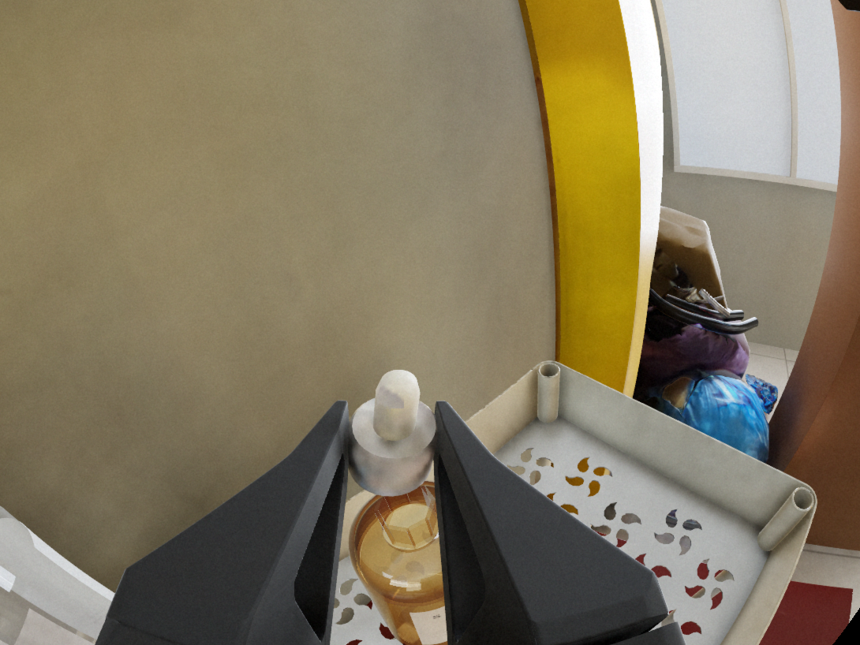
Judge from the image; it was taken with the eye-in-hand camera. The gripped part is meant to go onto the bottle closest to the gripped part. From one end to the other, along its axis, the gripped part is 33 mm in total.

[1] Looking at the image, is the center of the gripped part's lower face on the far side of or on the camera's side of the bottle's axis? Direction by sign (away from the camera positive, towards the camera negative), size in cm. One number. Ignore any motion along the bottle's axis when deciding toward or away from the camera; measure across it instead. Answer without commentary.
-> 0.40

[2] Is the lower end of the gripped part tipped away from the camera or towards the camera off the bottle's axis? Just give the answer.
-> away

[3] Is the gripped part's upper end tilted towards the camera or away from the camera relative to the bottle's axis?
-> towards

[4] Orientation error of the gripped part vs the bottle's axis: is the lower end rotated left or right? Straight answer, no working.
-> left

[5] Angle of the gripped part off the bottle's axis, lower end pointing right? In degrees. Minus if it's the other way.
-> -10

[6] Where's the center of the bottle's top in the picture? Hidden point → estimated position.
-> [404, 505]

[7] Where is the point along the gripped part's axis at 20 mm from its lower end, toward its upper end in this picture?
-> [389, 417]

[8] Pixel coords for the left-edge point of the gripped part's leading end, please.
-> [348, 469]

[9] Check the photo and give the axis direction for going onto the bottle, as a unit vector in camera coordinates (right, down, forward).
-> [0.22, 0.88, 0.42]

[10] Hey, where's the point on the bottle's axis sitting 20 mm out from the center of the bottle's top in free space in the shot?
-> [391, 469]

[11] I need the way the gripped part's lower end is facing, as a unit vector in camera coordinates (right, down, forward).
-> [0.01, 0.86, 0.52]

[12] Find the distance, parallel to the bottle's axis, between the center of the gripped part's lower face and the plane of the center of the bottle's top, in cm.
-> 1.93 cm

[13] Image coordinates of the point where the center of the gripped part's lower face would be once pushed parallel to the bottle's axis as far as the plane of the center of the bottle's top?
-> [402, 495]
